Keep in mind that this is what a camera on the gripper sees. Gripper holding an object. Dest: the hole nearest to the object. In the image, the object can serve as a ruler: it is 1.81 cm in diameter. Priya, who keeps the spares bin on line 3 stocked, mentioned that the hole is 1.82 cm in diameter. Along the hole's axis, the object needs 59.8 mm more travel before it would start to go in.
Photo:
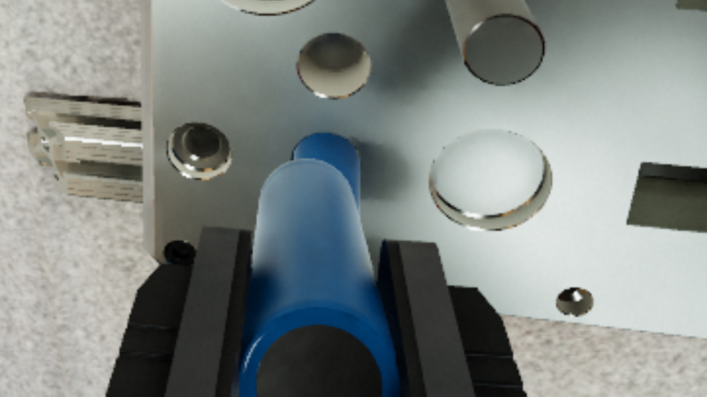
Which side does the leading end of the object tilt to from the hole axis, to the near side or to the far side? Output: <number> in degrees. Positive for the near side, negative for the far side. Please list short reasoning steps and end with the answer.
If it were straight, the object would be seen about 36° from end-on
It's seen about 18° from end-on
Its rear end leans 36 - 18 = 18° to the near side, so its leading end points to the far side
So: -18
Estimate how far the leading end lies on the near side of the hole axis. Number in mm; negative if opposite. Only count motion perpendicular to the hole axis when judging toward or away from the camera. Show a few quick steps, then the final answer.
Leading end at [306, 204], hole at [333, 66]
Gap along the axis ≈ 59.8 mm
Pushed straight in, it lands at [320, 64]
Its miss has a component of 0.2 px to the near side
Scale that way ≈ 3.42 px/mm
Offset = 0.2 / 3.42 = 0.1 mm
So: 0.1
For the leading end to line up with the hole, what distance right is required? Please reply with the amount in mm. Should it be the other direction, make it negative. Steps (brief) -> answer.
Leading end at [306, 204], hole at [333, 66]
Gap along the axis ≈ 59.8 mm
Pushed straight in, it lands at [320, 64]
Its miss has a component of 12.7 px left
Scale that way ≈ 3.83 px/mm
Offset = 12.7 / 3.83 = 3.3 mm
So: 3.3
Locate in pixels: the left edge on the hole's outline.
[298, 62]
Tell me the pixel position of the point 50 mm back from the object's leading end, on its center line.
[315, 328]
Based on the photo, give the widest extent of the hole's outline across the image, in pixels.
71 px
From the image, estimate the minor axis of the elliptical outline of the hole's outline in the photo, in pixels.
62 px
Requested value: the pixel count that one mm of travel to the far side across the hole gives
3.4
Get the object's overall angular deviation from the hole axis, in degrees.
19°
